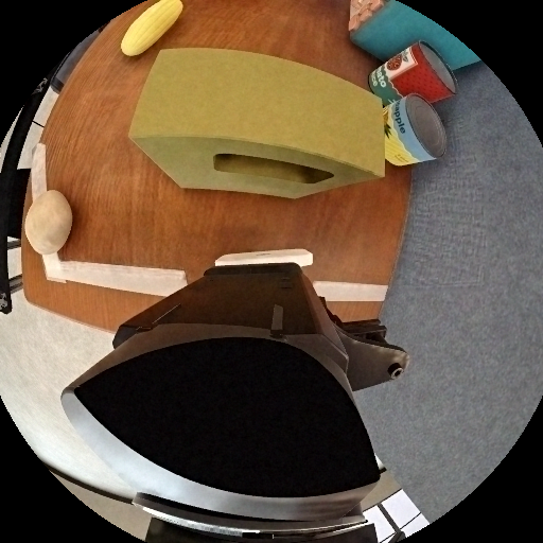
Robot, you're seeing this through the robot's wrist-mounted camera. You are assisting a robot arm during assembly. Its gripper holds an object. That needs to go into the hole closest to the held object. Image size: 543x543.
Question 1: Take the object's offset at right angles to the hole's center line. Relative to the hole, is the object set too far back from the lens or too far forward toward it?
Too far back from the lens, 20.3 mm.
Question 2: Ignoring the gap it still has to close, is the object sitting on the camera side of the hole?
No
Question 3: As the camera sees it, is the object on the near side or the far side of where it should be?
the far side
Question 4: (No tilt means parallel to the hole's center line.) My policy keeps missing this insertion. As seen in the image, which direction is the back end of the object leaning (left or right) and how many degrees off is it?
Right, 9.7 degrees
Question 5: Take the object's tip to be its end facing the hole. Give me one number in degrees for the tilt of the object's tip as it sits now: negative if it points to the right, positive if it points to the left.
+9.7°
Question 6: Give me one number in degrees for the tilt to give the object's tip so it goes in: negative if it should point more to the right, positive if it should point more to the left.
-9.7°
